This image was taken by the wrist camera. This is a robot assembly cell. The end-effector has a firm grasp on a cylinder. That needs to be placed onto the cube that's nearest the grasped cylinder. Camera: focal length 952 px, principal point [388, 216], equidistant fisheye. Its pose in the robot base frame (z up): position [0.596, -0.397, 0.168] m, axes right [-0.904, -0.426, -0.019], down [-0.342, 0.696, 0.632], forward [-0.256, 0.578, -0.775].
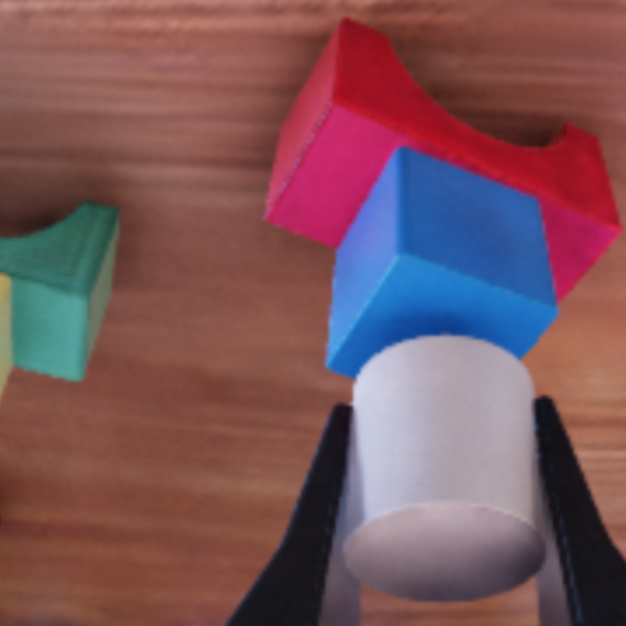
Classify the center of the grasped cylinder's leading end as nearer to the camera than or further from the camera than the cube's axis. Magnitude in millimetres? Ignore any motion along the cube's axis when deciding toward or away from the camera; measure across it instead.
3.2 mm further
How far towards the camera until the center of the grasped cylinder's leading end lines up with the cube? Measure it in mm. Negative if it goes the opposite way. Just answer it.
+3.2
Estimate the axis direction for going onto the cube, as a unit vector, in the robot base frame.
[0.00, 0.00, -1.00]
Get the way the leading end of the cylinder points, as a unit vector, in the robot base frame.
[0.00, -0.02, -1.00]
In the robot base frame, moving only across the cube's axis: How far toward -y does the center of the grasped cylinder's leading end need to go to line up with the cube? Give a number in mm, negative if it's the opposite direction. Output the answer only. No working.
+2.6
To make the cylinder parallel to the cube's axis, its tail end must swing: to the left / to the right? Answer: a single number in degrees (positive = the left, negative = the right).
-1
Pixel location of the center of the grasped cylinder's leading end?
[443, 394]
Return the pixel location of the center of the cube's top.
[440, 341]
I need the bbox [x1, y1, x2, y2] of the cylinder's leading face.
[354, 334, 533, 447]
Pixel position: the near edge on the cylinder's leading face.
[442, 333]
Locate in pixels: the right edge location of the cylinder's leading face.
[533, 392]
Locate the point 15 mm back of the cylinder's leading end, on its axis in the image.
[444, 472]
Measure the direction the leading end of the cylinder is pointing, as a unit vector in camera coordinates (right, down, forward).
[0.03, -0.64, 0.77]
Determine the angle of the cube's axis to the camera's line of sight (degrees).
47
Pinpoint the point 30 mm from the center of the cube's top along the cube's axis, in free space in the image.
[444, 495]
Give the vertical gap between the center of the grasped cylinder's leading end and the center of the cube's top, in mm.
8.5
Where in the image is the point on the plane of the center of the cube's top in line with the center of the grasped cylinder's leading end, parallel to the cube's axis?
[442, 355]
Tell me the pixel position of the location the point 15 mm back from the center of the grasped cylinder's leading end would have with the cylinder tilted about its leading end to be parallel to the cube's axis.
[445, 471]
